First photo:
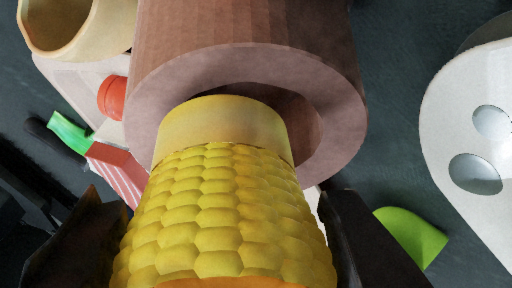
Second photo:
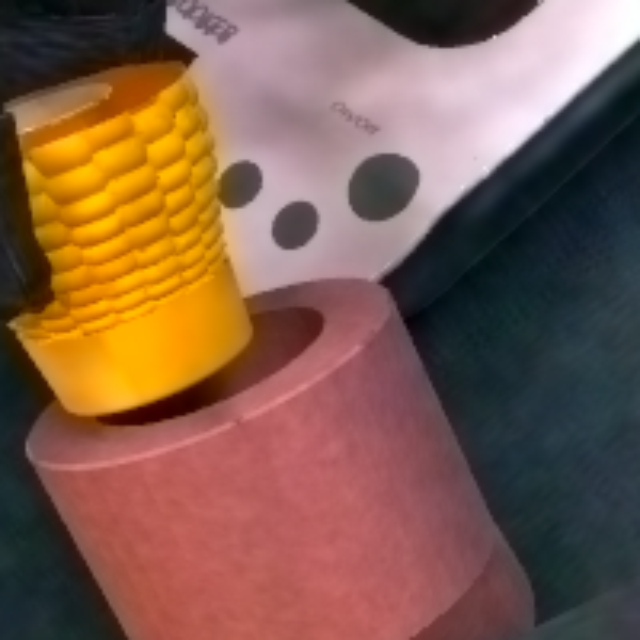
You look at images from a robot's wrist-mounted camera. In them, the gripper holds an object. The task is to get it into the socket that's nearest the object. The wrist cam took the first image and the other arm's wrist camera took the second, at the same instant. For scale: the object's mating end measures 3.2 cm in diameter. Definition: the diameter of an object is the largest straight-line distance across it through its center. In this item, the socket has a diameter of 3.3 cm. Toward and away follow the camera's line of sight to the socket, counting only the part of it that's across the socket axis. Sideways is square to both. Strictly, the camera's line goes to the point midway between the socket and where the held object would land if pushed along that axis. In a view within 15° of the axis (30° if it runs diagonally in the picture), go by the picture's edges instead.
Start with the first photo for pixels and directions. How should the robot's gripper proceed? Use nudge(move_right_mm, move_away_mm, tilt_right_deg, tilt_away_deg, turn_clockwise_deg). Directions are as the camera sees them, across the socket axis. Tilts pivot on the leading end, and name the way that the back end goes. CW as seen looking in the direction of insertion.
nudge(4.9, 4.4, 0, -1, 0)
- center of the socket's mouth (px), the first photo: [246, 136]
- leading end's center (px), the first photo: [222, 135]
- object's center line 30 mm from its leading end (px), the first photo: [224, 272]
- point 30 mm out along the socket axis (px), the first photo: [250, 265]
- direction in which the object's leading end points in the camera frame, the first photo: [-0.04, -0.80, 0.60]
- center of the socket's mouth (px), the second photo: [212, 364]
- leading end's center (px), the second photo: [161, 369]
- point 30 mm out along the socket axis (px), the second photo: [119, 177]
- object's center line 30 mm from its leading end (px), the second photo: [69, 177]
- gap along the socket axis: 0.003 m
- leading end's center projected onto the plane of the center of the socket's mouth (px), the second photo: [170, 387]
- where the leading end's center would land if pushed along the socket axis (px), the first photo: [222, 123]
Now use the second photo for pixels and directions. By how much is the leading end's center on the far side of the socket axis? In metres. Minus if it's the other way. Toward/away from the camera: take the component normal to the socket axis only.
-0.002
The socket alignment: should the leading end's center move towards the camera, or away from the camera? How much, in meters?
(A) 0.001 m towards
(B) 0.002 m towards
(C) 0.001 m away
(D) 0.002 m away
D
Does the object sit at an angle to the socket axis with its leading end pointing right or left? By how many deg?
left, 1°
